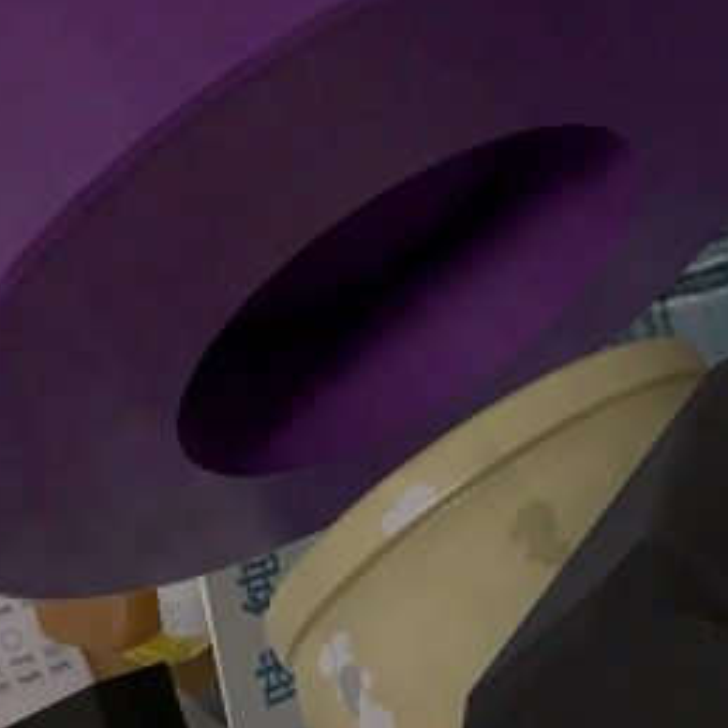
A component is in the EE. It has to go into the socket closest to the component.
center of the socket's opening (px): [424, 317]
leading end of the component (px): [487, 493]
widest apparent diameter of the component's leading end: 516 px
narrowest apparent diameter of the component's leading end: 126 px
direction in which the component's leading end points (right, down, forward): [-0.55, -0.77, 0.32]
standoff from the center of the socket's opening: 27 mm
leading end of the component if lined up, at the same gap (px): [526, 465]
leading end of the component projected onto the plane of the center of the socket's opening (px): [387, 344]
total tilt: 0°
